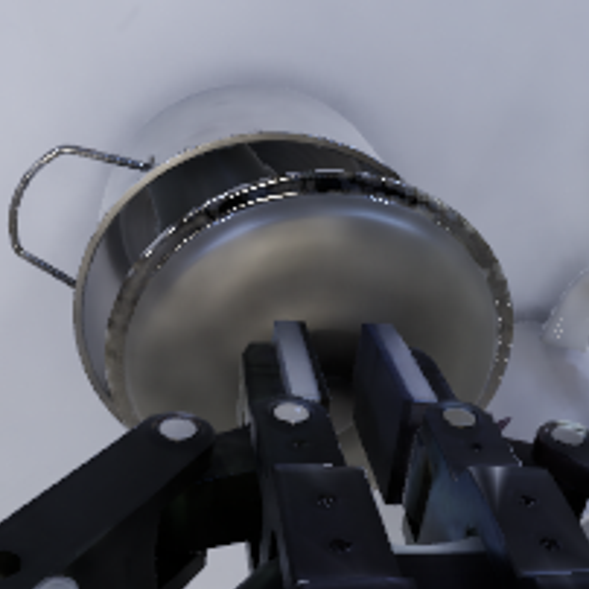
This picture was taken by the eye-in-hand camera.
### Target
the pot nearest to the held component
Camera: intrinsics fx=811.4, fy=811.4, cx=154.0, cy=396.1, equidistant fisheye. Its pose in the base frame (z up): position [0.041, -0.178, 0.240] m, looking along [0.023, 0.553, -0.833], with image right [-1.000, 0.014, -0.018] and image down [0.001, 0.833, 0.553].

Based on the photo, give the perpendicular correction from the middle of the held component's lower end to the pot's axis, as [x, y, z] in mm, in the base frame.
[9.2, -2.8, 0.0]
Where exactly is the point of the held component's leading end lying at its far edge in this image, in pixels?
(344, 497)
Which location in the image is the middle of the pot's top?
(269, 323)
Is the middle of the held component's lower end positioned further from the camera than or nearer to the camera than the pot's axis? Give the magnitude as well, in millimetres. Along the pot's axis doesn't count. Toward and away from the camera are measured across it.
further, 5.3 mm
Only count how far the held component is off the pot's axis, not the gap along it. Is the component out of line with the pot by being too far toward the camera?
No
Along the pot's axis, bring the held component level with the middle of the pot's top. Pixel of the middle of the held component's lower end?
(306, 333)
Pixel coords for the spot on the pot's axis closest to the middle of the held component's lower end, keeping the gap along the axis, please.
(275, 351)
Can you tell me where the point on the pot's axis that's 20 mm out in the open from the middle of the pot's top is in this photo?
(278, 366)
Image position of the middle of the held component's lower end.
(314, 361)
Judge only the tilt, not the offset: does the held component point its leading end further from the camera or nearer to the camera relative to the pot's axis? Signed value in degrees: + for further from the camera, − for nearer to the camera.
-6.1
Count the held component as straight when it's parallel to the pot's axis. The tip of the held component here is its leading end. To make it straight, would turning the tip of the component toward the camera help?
No
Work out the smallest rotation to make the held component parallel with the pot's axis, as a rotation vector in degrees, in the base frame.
[7, 0, 0]
